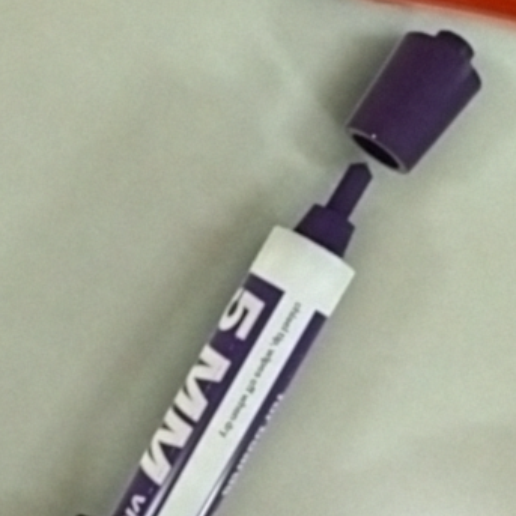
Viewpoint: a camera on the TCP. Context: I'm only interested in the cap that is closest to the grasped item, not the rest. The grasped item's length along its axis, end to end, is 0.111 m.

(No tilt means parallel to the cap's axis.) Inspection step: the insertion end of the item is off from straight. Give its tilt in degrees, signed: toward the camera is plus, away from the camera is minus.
-2°
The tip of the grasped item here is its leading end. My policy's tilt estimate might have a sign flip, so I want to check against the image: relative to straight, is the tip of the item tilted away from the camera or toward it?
The tip is tilted away from the camera.
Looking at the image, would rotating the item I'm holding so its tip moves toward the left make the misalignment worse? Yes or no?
Yes
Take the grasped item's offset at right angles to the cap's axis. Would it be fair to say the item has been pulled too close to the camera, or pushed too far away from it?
pulled
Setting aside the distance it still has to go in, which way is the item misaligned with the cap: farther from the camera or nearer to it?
Nearer
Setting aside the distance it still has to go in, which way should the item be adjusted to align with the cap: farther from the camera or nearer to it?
Farther
